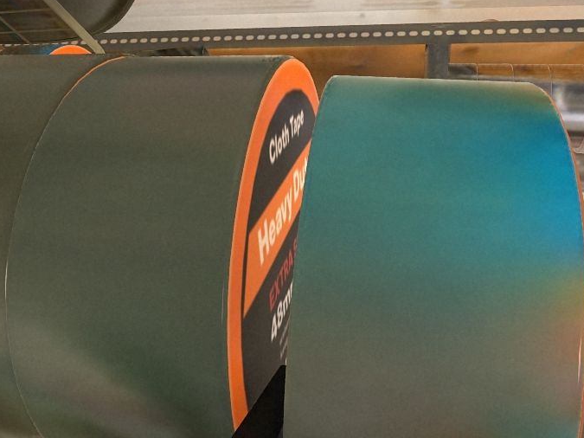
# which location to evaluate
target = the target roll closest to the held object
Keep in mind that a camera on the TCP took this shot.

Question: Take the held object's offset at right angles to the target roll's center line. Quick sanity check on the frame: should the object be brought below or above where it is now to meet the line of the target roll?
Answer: Above
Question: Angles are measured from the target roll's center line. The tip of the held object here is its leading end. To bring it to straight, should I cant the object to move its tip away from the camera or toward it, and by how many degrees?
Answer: Tip away from the camera, 4.9°
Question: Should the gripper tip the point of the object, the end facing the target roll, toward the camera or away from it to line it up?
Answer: Away from it
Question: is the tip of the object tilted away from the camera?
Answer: no
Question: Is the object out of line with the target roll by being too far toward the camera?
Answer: Yes
